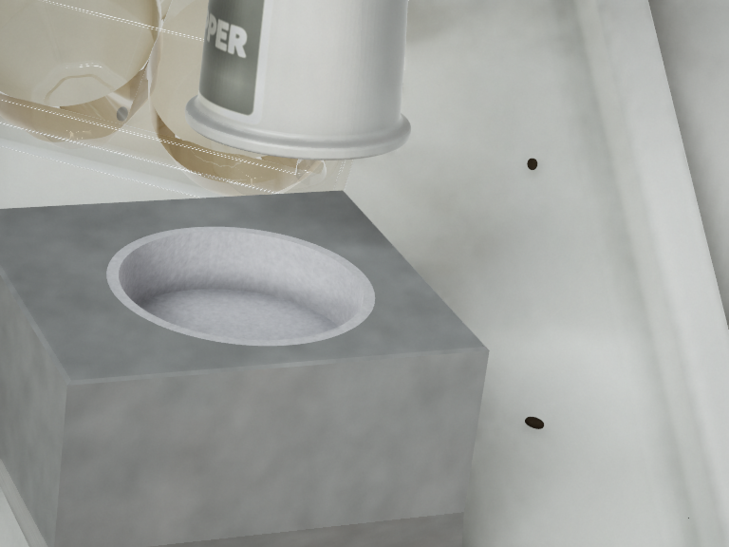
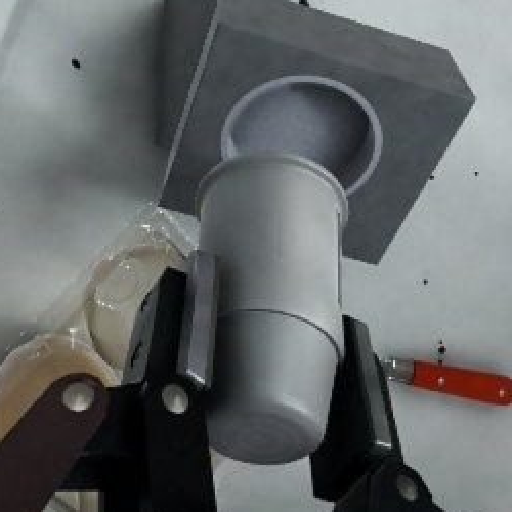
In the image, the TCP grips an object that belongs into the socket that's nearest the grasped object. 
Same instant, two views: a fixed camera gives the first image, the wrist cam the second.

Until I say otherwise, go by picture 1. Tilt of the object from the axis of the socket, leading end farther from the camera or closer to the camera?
Closer
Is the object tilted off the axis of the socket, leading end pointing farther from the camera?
No
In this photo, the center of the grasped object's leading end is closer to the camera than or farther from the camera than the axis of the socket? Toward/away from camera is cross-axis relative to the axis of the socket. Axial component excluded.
Farther
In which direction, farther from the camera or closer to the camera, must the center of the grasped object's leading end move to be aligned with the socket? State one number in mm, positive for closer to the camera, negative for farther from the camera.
7.4
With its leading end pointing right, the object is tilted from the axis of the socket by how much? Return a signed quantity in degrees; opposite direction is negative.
1.5
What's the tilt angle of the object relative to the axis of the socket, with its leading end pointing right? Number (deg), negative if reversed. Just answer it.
1.5
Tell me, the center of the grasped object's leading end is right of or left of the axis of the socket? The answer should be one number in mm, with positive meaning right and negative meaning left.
7.8
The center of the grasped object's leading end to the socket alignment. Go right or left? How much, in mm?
Left, 7.8 mm
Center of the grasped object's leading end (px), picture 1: (297, 128)
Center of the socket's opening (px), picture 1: (241, 283)
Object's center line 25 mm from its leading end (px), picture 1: (308, 8)
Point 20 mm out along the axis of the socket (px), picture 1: (251, 195)
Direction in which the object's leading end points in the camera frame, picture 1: [-0.09, 0.94, 0.33]
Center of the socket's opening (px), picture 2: (300, 146)
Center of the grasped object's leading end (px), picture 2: (270, 206)
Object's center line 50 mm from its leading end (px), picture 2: (262, 353)
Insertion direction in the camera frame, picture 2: [0.06, -0.52, 0.85]
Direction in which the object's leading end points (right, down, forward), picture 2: [0.11, -0.59, 0.80]
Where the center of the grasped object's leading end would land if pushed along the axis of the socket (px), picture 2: (269, 147)
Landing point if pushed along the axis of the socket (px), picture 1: (280, 272)
